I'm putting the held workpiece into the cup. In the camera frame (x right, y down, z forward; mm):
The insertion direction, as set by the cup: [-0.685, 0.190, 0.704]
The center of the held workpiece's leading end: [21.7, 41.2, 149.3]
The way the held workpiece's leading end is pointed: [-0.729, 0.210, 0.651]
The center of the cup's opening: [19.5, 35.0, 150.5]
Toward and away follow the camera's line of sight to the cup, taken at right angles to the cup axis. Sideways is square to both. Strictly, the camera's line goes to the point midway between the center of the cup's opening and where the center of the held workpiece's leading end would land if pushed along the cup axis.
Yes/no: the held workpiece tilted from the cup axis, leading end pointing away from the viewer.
No

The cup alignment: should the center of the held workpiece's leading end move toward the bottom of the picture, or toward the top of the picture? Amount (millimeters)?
6.3 mm up

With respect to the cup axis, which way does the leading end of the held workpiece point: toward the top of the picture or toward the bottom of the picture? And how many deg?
1.8° down

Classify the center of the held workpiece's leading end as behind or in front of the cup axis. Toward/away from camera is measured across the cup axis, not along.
Behind
